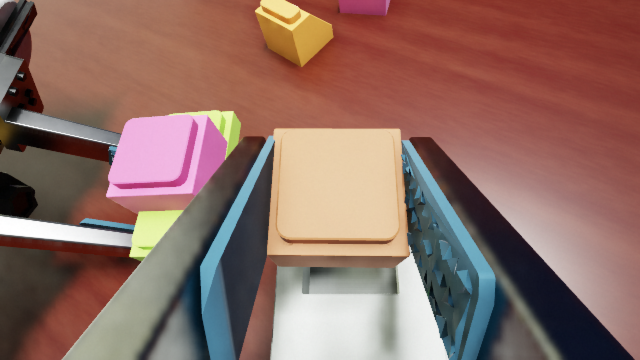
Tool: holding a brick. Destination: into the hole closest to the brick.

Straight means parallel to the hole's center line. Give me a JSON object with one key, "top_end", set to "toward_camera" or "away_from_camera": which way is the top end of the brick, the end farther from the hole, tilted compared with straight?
{"top_end": "toward_camera"}

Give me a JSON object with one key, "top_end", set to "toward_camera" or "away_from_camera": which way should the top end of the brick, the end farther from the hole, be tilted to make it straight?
{"top_end": "away_from_camera"}

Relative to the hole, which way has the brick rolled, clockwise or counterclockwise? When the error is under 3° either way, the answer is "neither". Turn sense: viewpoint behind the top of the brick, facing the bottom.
neither

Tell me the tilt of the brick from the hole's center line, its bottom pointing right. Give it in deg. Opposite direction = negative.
-6

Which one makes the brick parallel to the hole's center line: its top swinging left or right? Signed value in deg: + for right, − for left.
-6

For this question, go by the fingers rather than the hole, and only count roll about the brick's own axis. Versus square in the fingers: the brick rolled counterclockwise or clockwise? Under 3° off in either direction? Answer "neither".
neither
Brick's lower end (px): (335,210)
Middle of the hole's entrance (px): (349,246)
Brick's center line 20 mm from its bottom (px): (337,186)
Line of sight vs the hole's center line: 16°
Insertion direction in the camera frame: [0.16, 0.44, 0.88]
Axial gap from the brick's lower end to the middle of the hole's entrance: 37 mm
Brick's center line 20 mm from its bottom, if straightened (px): (325,179)
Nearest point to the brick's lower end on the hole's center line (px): (338,211)
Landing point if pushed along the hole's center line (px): (346,245)
